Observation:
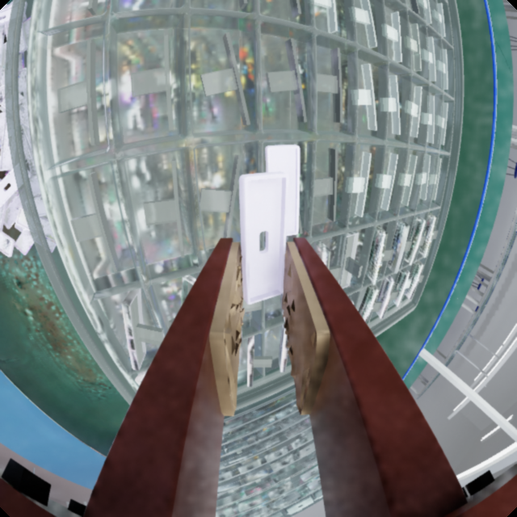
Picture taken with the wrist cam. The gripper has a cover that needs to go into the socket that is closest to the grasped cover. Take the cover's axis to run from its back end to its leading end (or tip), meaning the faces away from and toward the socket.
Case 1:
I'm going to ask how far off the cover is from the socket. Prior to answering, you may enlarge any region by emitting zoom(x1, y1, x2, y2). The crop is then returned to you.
zoom(150, 120, 410, 380)
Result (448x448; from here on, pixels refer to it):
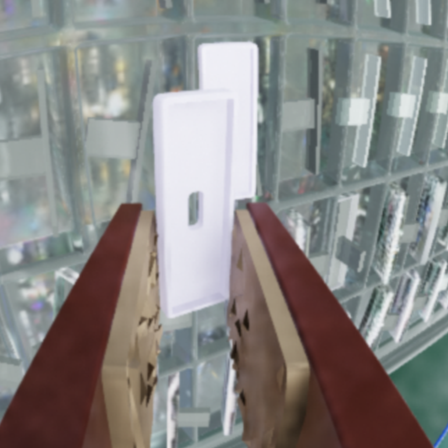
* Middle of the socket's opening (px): (139, 144)
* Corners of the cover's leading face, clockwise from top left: (151, 93), (228, 87), (220, 290), (159, 309)
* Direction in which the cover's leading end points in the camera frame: [-0.45, -0.44, 0.78]
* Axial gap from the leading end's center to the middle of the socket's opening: 22 mm
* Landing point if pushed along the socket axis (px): (139, 164)
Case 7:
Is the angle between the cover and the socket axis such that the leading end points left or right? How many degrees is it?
Left, 0.1°
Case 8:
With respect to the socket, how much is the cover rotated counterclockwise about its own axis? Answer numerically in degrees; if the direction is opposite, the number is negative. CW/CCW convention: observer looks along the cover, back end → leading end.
-1.1
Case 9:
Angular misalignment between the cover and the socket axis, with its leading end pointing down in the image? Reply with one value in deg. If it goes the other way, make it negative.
-0.1
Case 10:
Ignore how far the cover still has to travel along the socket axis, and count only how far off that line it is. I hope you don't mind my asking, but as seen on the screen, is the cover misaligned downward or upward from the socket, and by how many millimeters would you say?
Downward, 4 mm
